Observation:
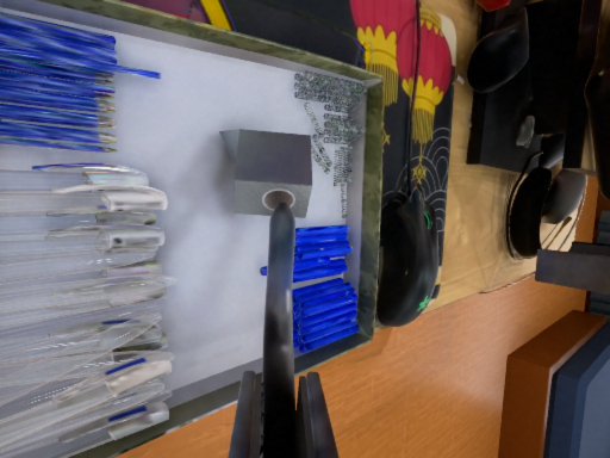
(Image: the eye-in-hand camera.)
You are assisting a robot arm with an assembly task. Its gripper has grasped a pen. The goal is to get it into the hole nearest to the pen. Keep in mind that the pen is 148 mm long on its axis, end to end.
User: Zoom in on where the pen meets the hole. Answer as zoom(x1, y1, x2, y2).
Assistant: zoom(200, 160, 360, 320)
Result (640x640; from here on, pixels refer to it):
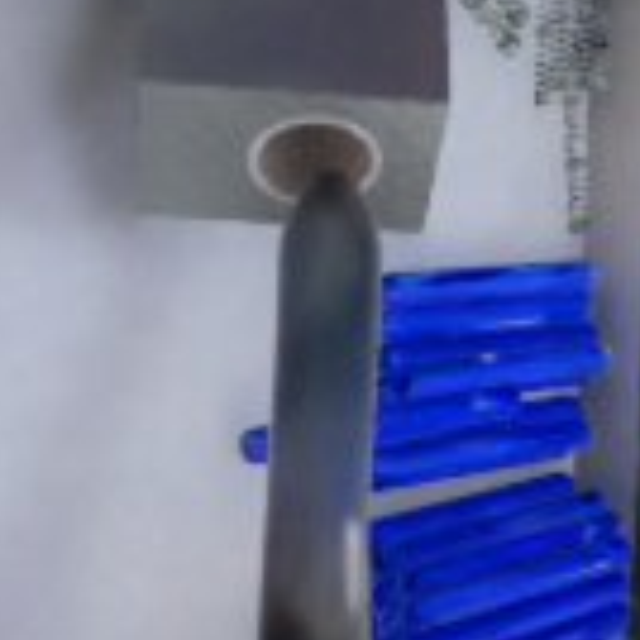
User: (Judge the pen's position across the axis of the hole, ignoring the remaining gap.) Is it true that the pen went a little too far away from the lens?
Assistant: No
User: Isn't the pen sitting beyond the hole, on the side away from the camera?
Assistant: No
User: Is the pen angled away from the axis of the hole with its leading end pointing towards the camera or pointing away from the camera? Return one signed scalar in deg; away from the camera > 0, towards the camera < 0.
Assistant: 6
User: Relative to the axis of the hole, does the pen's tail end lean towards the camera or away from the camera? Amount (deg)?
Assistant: 6° towards
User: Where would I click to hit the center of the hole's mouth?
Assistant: (314, 162)
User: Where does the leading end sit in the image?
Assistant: (330, 184)
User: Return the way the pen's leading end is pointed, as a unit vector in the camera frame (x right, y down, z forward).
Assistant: [-0.02, -0.74, 0.67]
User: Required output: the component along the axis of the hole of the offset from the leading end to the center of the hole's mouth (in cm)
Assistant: 0.94
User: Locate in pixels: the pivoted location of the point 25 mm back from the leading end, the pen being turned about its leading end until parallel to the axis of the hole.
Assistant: (327, 344)
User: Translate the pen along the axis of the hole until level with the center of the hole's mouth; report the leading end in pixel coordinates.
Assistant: (331, 129)
